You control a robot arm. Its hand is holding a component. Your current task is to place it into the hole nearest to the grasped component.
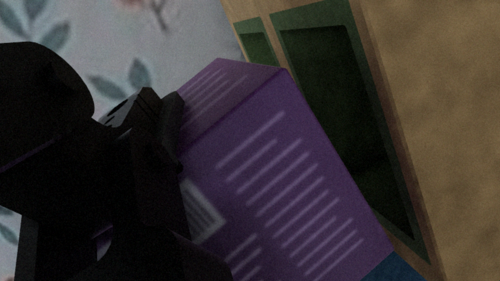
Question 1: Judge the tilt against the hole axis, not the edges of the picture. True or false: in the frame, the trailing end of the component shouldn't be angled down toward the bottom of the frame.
True
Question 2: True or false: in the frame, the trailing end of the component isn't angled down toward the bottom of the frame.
False
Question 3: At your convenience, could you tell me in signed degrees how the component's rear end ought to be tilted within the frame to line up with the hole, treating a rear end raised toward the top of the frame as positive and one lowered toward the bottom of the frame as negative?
+12°
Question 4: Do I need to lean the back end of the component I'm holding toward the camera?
No.
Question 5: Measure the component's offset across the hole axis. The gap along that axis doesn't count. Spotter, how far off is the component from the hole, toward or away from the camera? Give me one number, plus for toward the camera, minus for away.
+4.2 mm
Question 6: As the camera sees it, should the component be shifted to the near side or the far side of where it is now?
the far side
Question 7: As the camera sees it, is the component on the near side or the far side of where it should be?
the near side
